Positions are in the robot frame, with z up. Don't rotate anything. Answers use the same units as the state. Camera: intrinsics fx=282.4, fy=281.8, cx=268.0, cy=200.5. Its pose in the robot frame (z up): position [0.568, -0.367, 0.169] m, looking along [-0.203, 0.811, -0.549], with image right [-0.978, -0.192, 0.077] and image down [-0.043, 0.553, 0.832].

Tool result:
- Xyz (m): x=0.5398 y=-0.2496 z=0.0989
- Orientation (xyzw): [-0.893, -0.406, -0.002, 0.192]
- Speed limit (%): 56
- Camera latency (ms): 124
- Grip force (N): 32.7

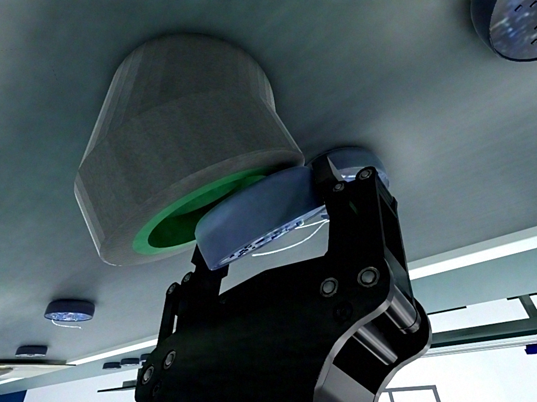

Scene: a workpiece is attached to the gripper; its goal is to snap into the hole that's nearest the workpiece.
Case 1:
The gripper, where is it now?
x=0.5398 y=-0.2496 z=0.0989

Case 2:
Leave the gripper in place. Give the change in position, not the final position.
x=0.0000 y=0.0000 z=0.0000
